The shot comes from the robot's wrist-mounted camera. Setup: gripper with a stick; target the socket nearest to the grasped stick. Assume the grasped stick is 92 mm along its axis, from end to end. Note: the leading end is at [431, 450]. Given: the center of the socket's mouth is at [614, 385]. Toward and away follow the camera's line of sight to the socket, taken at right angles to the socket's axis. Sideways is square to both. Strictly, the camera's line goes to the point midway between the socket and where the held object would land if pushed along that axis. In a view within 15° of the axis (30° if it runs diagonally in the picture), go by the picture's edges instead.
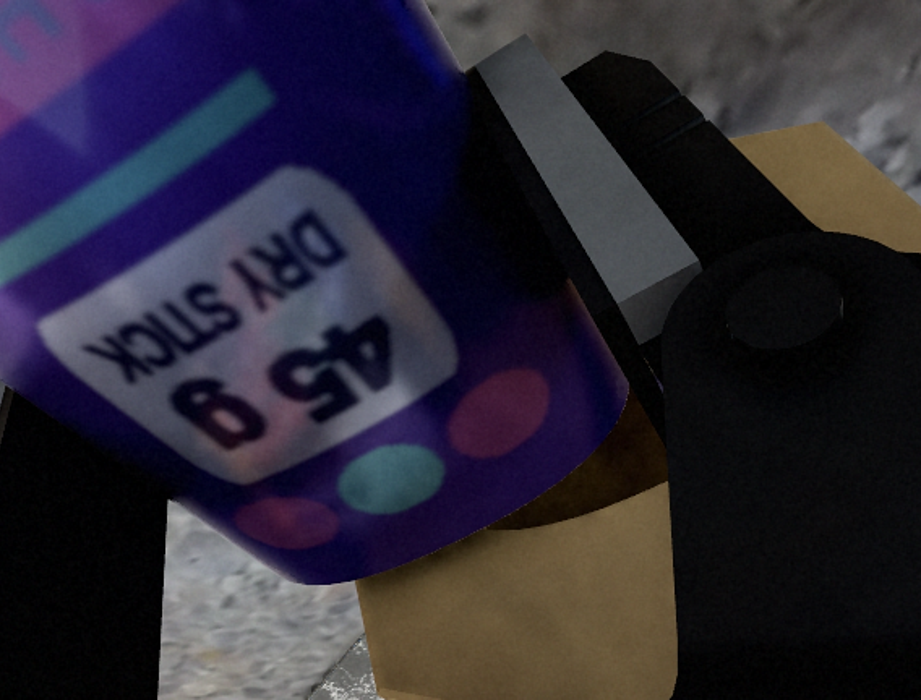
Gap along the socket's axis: 3.6 mm
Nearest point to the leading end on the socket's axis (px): [605, 369]
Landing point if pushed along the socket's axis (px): [443, 462]
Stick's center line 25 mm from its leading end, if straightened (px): [324, 341]

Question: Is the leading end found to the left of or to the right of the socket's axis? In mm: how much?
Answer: Left, 23.0 mm

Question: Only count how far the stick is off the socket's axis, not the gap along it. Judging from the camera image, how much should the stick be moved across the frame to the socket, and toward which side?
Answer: 23.0 mm toward the right

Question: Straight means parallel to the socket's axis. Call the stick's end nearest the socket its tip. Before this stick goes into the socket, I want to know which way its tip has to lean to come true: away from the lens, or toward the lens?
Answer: Away from the lens
